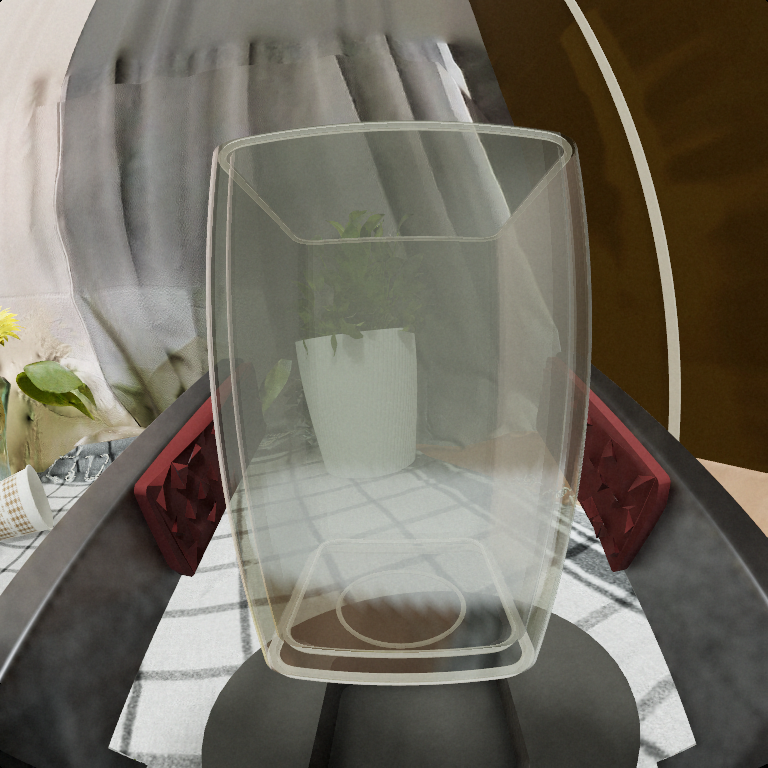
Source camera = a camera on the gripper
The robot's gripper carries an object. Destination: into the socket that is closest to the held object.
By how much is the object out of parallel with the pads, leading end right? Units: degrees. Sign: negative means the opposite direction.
0

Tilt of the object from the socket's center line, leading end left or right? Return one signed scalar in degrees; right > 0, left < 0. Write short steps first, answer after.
Leading end at (401, 605)
50 mm back along its center line: (400, 401)
If it were straight, that would be at (375, 404)
The difference has a component of 25.0 px right
At about 5.02 px/mm, that's 25.0 / 5.02 = 5.0 mm
Its back end leans asin(5.0 / 50) = 6° that way, so its leading end points left
So: -6

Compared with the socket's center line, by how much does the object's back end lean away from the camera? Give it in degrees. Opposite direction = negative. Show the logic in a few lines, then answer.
Leading end at (401, 605)
50 mm back along its center line: (400, 401)
If it were straight, that would be at (375, 404)
The difference has a component of 0.6 px away from the camera
At about 0.78 px/mm, that's 0.6 / 0.78 = 0.8 mm
Its back end leans asin(0.8 / 50) = 1° that way, so its leading end points towards the camera
So: 1

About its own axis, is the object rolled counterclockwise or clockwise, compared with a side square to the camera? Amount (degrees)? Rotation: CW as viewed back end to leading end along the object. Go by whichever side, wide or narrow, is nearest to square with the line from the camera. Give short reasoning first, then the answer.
Across its leading end, its midline runs from (292, 600) to (509, 599)
Square to the camera, that would run from (292, 600) to (509, 599)
So it's rolled about 0°
So: 0 deg

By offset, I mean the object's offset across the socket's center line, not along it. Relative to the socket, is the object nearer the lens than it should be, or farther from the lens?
Farther

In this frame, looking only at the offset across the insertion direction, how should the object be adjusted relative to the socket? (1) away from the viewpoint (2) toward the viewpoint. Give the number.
2
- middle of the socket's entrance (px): (416, 714)
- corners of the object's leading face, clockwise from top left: (314, 550), (487, 548), (541, 675), (259, 676)
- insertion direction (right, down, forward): [0.12, 0.99, 0.10]
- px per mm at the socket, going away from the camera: 2.6
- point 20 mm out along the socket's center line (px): (410, 675)
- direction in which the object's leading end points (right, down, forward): [0.02, 1.00, 0.08]

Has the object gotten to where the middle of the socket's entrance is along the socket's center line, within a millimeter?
no
